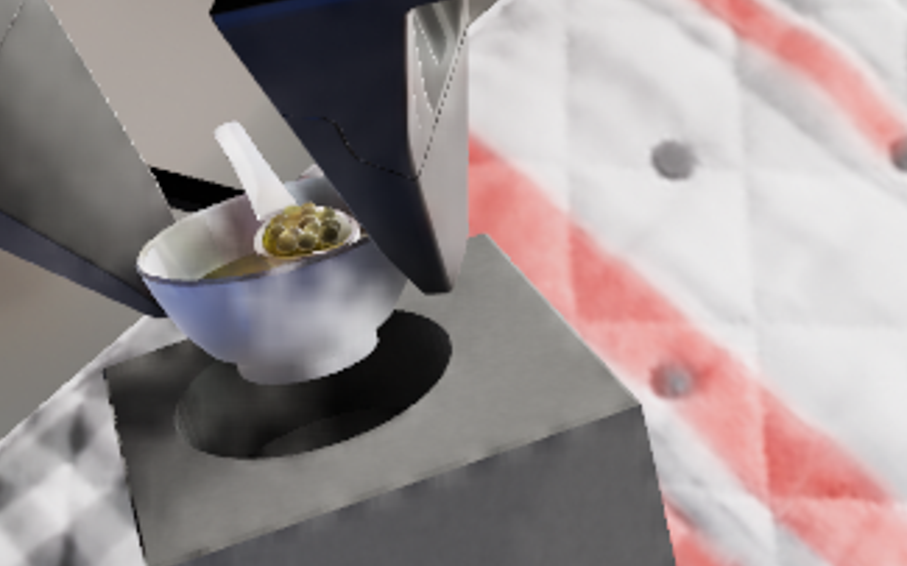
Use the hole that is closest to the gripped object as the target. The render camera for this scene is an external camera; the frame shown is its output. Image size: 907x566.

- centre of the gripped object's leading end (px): [307, 353]
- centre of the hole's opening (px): [310, 379]
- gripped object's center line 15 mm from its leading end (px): [283, 258]
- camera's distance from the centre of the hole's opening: 24.1 cm
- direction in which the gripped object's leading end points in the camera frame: [0.28, 0.88, 0.38]
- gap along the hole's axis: 3 mm
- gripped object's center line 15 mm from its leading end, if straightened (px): [278, 263]
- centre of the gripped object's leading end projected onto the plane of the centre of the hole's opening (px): [313, 371]
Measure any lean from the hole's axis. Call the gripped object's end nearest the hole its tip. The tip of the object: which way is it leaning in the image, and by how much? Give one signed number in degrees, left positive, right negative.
3.3°
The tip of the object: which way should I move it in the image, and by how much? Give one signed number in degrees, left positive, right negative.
-3.3°
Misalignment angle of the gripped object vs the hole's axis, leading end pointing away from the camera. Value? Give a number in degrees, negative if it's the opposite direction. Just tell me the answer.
-4.9
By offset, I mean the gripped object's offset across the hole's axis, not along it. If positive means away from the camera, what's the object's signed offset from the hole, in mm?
+2 mm
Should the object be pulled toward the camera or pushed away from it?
pulled
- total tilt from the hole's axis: 5.9 degrees
